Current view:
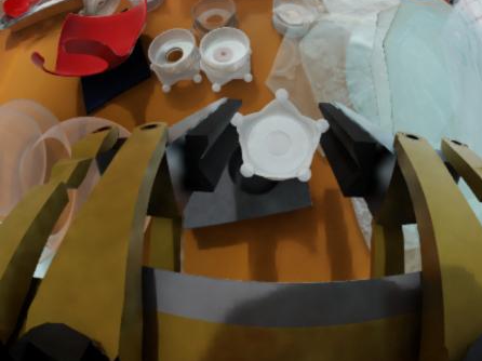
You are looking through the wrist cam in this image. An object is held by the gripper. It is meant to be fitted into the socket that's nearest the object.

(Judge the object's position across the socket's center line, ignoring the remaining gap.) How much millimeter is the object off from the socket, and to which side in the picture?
12.2 mm to the right
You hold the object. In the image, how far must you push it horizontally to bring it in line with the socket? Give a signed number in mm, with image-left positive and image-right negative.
+12.2 mm
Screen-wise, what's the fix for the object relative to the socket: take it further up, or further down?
Take it further down on the screen.
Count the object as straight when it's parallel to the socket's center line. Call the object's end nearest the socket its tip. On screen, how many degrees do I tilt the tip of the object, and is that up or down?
5°, up
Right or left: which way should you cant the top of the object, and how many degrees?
Right, 9 degrees
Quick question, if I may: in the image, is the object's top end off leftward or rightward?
It is off 9° leftward.
